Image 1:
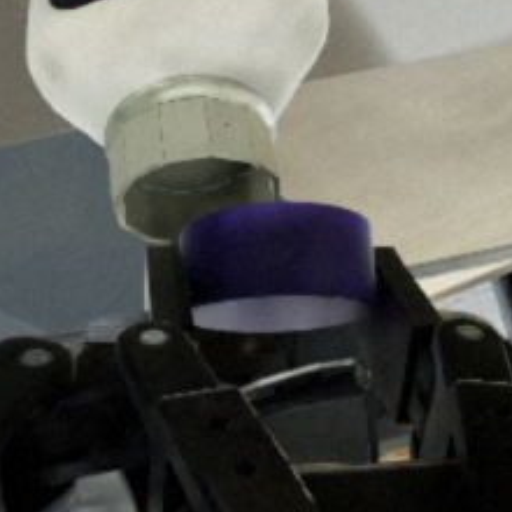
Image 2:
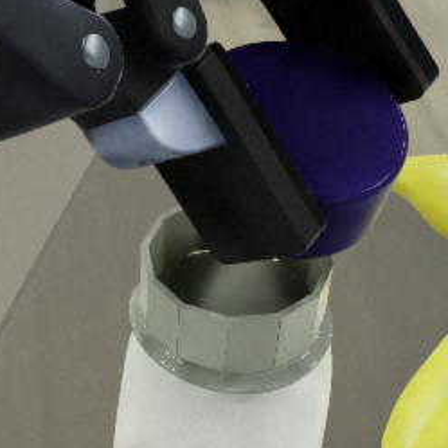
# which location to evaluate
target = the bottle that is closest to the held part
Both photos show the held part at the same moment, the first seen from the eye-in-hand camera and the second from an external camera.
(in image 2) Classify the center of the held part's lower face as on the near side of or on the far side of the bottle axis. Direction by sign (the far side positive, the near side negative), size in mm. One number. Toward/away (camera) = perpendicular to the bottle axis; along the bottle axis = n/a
+14
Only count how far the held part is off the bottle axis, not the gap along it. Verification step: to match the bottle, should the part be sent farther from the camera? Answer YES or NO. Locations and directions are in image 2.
NO
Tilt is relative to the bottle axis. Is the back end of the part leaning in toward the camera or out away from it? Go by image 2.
toward
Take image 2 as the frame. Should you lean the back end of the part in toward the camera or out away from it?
away
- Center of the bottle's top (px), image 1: [198, 203]
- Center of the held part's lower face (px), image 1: [274, 232]
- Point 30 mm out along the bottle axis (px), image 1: [213, 333]
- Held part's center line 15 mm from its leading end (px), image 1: [277, 303]
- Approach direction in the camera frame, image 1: [-0.06, -0.83, 0.55]
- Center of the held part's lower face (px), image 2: [273, 175]
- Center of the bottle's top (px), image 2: [236, 253]
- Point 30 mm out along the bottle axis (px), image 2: [247, 129]
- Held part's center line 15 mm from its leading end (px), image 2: [295, 124]
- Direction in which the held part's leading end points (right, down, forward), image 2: [-0.07, 0.57, 0.82]
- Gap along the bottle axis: 9 mm
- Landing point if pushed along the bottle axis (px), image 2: [269, 208]
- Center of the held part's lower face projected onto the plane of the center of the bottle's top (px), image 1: [268, 197]
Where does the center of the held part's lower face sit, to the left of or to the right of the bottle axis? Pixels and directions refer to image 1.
Right
